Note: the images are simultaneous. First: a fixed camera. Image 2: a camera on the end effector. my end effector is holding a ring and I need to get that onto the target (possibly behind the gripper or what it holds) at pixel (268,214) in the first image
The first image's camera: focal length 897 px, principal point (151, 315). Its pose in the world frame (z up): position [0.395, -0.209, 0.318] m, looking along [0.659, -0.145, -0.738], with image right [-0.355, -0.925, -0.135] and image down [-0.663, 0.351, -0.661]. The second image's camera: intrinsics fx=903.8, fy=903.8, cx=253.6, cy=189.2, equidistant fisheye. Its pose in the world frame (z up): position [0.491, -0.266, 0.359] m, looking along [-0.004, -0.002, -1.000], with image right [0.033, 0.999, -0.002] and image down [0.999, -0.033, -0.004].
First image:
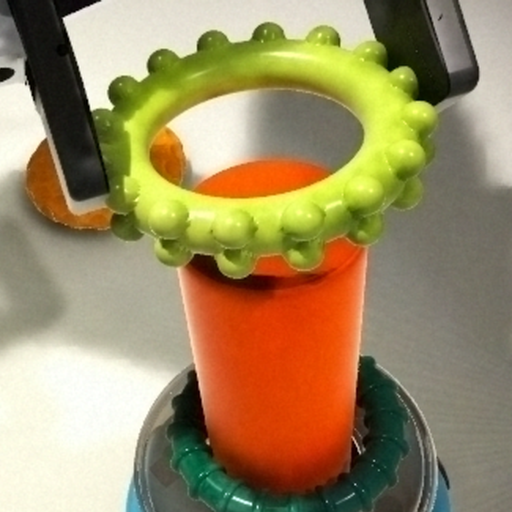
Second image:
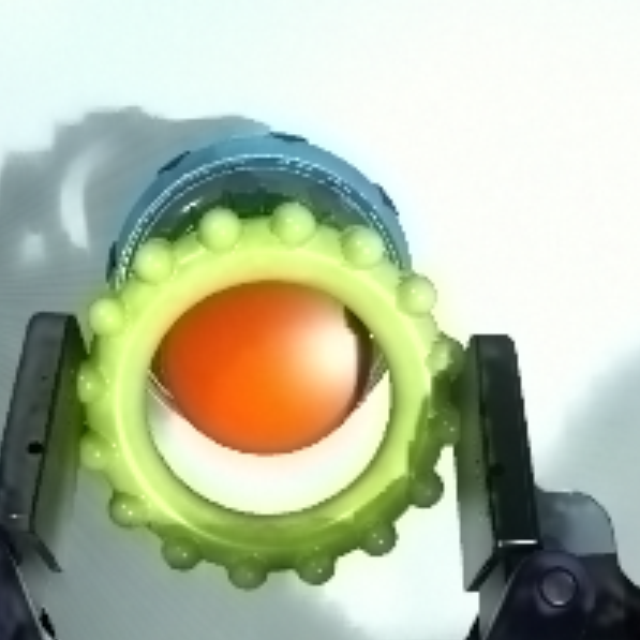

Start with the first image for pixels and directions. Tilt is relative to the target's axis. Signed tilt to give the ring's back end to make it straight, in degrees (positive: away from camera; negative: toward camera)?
-2.0°
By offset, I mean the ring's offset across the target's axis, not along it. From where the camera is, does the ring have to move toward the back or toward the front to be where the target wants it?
front
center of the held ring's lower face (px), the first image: (256, 168)
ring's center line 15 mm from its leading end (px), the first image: (251, 105)
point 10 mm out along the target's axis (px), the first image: (266, 176)
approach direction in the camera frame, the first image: [0.13, 0.66, 0.74]
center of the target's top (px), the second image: (267, 356)
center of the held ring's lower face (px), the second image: (267, 391)
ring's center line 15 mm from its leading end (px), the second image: (269, 415)
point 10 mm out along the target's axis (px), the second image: (267, 366)
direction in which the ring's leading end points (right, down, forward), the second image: [0.00, -0.03, 1.00]
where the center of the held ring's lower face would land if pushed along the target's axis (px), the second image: (267, 381)
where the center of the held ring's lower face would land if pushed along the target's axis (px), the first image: (258, 200)
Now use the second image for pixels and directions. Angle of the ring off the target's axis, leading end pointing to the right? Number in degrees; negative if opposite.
0.0
